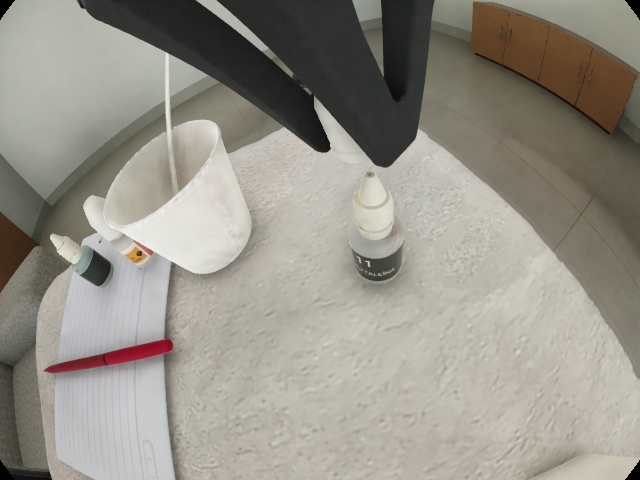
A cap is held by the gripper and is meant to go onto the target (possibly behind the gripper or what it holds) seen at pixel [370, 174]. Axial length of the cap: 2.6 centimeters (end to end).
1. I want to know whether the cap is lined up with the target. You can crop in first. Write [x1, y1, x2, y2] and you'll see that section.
[320, 90, 420, 190]
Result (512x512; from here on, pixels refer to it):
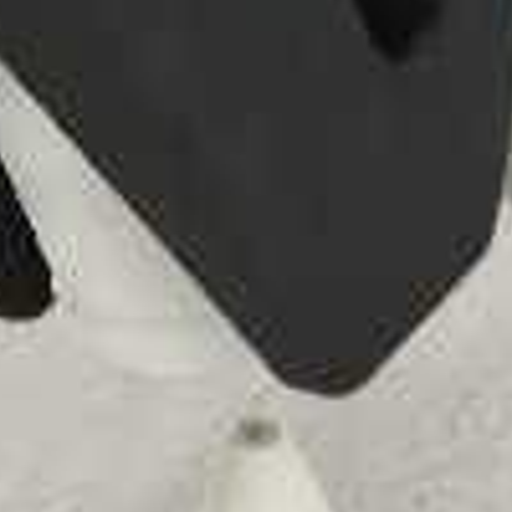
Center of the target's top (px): (256, 433)
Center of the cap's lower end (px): (244, 267)
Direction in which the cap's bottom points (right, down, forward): [0.38, 0.63, 0.68]
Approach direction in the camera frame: [0.20, 0.53, 0.83]
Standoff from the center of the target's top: 12 mm
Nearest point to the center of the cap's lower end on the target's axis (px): (241, 263)
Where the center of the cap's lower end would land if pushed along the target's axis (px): (259, 436)

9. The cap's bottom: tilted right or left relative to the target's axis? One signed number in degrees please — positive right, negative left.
12

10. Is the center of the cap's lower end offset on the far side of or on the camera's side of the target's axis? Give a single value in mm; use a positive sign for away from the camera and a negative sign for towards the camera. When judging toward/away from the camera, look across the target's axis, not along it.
0

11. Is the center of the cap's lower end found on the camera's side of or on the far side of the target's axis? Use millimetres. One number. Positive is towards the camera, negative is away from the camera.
0

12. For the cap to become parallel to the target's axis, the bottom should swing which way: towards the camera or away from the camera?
Away

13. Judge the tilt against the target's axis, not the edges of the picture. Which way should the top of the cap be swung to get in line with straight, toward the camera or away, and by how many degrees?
Toward the camera, 9°
